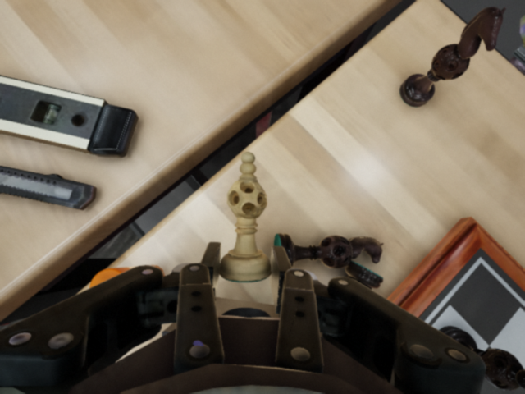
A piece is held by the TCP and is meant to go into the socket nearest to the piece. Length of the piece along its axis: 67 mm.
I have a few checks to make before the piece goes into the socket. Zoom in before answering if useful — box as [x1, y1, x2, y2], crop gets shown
[120, 84, 430, 394]
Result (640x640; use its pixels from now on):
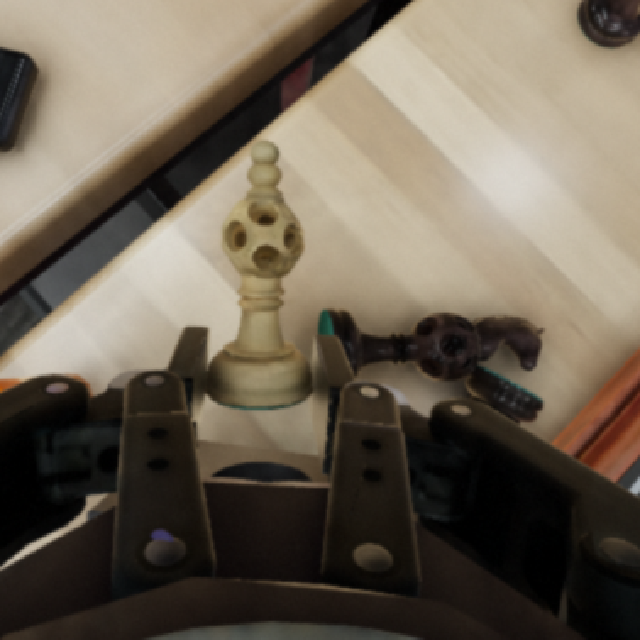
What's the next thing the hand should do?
Move the piece 3.9 mm farther from the camera. Then slide it straight in.
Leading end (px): (259, 392)
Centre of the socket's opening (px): (259, 486)
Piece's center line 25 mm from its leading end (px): (260, 301)
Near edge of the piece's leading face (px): (258, 412)
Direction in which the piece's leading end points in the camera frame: [-0.02, 1.00, 0.09]
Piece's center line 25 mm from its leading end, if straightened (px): (260, 301)
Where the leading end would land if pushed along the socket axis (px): (257, 493)
